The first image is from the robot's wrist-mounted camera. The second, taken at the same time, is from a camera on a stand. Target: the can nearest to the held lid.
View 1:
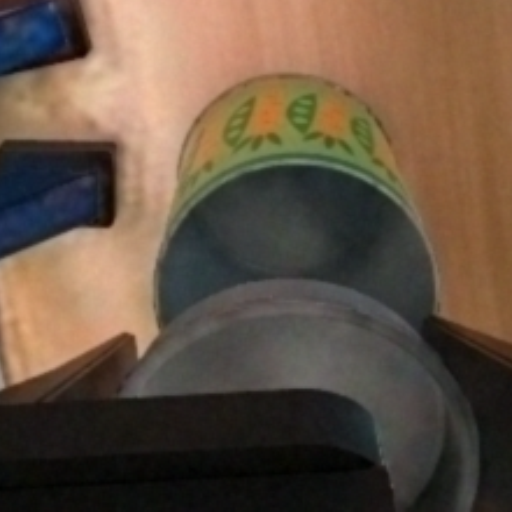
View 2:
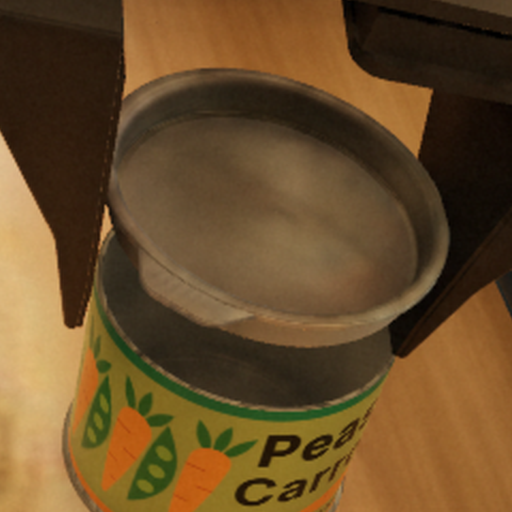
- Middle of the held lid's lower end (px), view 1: [286, 420]
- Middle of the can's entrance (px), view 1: [296, 294]
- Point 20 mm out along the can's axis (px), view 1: [301, 363]
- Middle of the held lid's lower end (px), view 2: [270, 226]
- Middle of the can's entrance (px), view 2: [255, 293]
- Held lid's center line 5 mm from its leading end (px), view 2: [276, 206]
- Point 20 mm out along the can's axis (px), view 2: [276, 221]
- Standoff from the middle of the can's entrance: 25.0 mm
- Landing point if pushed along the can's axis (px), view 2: [243, 317]
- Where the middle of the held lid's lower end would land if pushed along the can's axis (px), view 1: [282, 325]
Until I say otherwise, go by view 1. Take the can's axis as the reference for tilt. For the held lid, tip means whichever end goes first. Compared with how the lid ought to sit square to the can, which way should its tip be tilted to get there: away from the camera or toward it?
Away from the camera
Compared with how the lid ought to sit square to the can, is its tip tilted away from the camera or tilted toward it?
Toward it
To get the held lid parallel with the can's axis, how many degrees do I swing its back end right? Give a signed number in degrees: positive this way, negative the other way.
-1
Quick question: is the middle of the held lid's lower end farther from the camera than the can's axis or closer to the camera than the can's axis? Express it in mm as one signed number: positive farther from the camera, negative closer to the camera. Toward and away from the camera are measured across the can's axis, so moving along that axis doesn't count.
7.1
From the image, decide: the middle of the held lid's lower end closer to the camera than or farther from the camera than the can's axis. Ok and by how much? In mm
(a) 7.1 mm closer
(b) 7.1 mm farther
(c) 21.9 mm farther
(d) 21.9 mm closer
b
